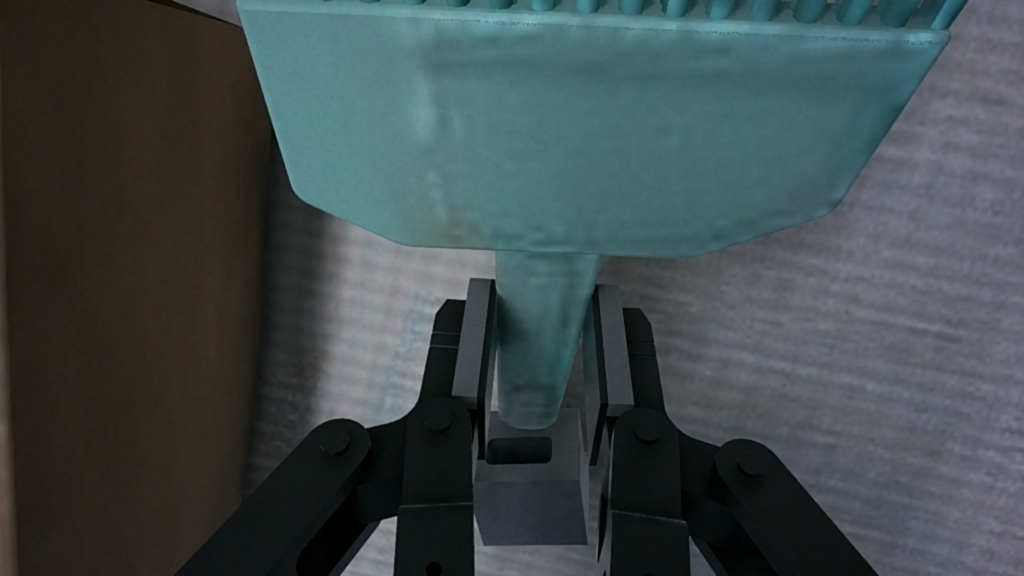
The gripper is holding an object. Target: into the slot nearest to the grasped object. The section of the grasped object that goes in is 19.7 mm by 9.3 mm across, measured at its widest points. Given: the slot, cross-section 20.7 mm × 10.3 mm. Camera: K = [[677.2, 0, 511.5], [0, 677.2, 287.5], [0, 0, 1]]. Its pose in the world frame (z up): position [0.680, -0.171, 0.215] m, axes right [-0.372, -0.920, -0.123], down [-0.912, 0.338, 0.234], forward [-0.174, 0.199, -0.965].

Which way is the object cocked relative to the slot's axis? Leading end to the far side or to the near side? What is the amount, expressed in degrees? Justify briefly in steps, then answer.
Leading end at [527, 417]
50 mm back along its center line: [539, 319]
If it were straight, that would be at [503, 291]
The difference has a component of 28.9 px to the near side
At about 2.51 px/mm, that's 28.9 / 2.51 = 11.5 mm
Its rear end leans asin(11.5 / 50) = 13° that way, so its leading end points to the far side
Final answer: 13° to the far side
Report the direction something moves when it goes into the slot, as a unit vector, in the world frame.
[-0.86, 0.26, -0.43]
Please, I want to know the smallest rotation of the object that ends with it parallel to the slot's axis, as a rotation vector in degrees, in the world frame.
[-1, 12, 10]
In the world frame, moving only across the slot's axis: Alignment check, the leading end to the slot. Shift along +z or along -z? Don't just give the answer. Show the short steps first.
Move right ≈ -4.4 mm, along [-0.20, -0.96, -0.19]
Move to the far side ≈ -2.6 mm, along [0.46, 0.08, -0.88]
z: -4.4 × -0.19 + -2.6 × -0.88 = 3.1 mm
Final answer: +z
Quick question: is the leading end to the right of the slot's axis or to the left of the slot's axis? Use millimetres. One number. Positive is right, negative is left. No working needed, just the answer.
4.4
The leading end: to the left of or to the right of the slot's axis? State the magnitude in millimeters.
4.4 mm right
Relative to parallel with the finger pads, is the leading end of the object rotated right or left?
left
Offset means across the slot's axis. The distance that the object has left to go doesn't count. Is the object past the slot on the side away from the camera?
Yes
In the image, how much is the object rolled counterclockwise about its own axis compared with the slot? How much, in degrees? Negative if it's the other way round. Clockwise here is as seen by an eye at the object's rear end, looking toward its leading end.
1
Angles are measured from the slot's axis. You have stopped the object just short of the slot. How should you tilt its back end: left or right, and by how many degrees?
Left, 8°
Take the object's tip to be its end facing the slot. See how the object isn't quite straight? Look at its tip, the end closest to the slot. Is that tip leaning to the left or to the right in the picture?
Left
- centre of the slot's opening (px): [519, 450]
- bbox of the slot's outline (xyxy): [485, 436, 552, 464]
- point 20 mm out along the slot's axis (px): [510, 407]
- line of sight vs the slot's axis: 39°
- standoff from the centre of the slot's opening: 11.3 mm
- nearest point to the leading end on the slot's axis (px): [514, 427]
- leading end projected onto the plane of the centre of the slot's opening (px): [531, 441]
